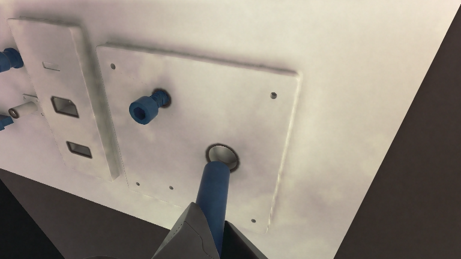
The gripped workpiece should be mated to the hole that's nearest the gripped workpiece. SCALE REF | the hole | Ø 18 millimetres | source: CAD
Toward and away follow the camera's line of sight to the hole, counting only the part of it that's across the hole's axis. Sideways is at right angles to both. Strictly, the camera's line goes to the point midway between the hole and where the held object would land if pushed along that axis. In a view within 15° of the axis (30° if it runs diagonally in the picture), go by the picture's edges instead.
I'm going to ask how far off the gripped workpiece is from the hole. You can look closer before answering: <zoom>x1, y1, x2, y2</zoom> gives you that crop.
<zoom>150, 120, 260, 230</zoom>
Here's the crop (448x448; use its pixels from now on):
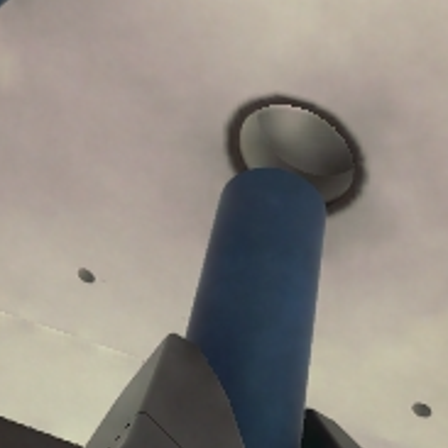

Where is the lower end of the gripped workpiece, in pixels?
(273, 206)

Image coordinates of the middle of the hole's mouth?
(293, 158)

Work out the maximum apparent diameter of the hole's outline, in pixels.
124

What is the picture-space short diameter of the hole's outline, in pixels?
92

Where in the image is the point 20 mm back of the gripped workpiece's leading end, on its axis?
(252, 318)

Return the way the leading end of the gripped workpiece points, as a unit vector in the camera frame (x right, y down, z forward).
[0.08, -0.56, 0.83]

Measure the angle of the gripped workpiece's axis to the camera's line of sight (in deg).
45

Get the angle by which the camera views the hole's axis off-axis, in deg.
42

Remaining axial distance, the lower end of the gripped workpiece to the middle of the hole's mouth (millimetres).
6.1 mm

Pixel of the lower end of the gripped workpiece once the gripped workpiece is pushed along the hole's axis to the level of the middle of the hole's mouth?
(288, 181)

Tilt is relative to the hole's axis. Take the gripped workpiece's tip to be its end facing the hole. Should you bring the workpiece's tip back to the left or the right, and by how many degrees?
The right, 14°

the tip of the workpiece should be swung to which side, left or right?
right

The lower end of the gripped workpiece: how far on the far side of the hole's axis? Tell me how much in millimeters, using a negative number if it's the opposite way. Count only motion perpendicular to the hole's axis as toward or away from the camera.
4.5

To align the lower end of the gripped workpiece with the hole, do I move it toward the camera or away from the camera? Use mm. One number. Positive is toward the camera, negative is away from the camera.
4.5
